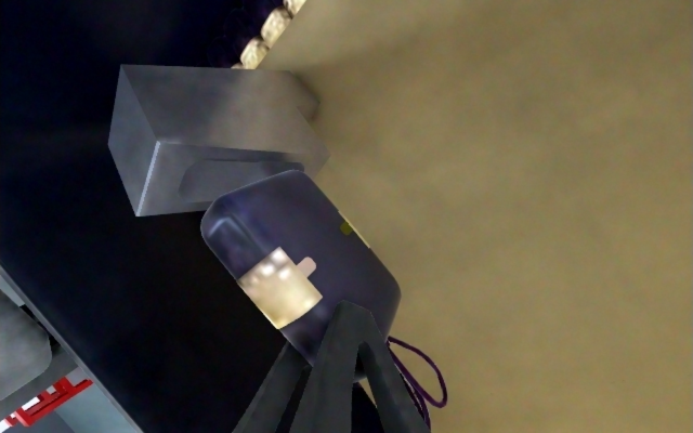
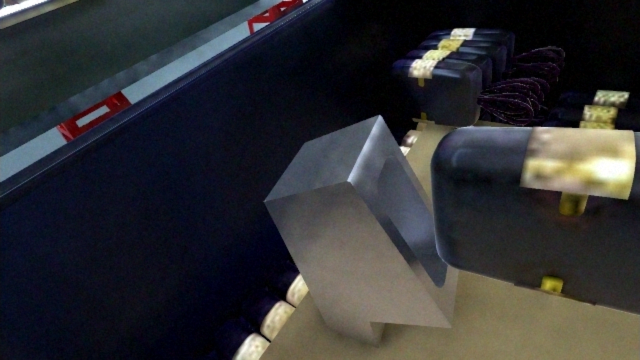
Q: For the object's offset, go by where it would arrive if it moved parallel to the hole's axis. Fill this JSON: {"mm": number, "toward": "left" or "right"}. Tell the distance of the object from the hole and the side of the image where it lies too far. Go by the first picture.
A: {"mm": 1.1, "toward": "left"}
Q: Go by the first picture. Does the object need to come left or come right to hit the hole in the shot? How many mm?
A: Right, 1.1 mm
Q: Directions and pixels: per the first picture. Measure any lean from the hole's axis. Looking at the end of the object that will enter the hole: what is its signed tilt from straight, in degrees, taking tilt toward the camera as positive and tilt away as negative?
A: 18°
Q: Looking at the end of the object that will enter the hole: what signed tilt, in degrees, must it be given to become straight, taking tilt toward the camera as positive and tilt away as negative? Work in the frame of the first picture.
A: -18°
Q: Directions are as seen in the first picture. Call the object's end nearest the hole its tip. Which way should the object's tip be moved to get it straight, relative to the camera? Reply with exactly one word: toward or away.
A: away
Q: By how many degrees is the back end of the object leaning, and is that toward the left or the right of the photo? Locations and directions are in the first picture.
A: 10°, toward the right.
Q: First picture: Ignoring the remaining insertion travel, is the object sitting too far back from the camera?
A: No.
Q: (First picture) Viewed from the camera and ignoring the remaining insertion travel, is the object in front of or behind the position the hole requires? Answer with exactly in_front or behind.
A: in_front
